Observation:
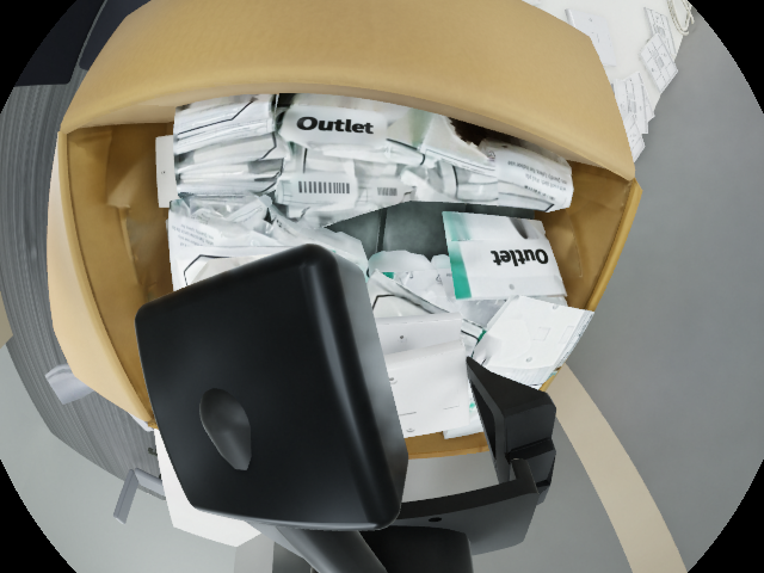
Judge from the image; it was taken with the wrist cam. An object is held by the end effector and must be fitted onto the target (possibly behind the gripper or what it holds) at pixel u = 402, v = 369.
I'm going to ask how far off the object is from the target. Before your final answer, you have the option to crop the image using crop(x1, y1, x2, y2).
crop(240, 240, 500, 500)
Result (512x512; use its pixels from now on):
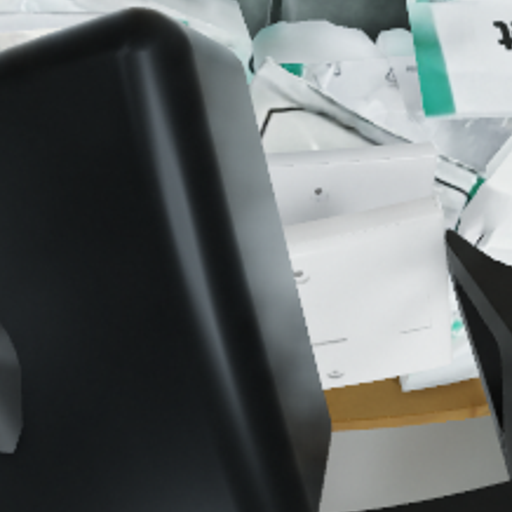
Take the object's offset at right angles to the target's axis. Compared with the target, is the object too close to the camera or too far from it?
Too close
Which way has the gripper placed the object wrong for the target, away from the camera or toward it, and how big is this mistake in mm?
Toward the camera, 7.4 mm.
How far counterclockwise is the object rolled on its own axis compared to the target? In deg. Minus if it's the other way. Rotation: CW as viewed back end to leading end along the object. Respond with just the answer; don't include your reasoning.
13.3
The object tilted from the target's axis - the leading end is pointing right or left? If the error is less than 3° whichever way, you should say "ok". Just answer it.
Right
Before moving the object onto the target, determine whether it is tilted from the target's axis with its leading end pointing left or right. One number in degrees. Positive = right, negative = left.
4.6
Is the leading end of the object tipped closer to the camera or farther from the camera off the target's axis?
Closer
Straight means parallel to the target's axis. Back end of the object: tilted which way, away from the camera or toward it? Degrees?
Away from the camera, 2.5°
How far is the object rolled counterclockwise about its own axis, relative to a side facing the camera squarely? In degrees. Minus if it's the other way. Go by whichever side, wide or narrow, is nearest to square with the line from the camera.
9.0
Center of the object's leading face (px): [317, 311]
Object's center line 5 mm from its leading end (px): [318, 323]
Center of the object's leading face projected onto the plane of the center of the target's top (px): [305, 243]
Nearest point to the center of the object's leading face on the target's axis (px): [333, 321]
